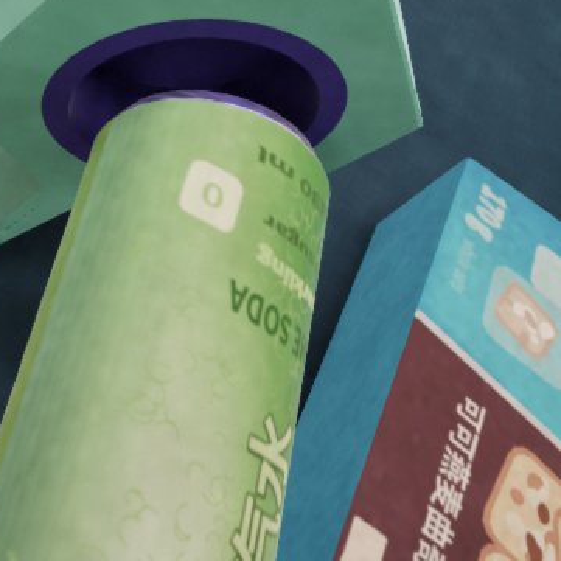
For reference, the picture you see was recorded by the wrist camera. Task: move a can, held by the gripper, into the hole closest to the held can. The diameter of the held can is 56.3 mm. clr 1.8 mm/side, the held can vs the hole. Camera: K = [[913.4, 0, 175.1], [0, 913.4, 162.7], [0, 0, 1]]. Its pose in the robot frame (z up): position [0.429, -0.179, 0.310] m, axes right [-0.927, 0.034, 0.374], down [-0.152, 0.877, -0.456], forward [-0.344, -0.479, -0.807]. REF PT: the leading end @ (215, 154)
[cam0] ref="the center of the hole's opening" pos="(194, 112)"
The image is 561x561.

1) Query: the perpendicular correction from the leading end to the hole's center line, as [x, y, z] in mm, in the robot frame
[5.4, 0.0, 1.2]

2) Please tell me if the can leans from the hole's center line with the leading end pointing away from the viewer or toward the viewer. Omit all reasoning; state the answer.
away

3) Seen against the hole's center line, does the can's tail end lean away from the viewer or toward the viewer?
toward

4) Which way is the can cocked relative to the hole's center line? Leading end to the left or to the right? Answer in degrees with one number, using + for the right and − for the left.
+14

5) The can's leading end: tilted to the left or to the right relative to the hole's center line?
right

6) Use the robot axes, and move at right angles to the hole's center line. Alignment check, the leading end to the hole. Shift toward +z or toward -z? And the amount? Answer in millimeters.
1.2 mm +z

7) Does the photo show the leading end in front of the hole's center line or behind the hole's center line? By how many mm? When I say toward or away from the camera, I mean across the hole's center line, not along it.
3.4 mm behind

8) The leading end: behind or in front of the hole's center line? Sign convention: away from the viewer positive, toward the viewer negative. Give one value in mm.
+3.4

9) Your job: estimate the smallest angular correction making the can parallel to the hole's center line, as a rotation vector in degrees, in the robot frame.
[1, 0, 15]

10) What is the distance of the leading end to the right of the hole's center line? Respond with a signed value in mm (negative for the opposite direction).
+4.4

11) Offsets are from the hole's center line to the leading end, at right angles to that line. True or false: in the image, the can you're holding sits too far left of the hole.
False

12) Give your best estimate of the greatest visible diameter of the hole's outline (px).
251

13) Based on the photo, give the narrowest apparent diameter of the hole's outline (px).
133

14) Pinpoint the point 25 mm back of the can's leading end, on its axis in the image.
(193, 245)

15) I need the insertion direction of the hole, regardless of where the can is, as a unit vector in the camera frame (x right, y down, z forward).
[-0.03, -0.88, 0.48]

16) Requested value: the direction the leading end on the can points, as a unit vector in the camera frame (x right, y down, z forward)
[0.22, -0.81, 0.54]

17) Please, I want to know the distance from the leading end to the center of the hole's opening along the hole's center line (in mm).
10.0

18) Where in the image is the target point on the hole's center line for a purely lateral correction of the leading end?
(196, 148)

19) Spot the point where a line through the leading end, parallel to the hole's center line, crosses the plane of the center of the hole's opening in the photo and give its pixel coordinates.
(212, 118)
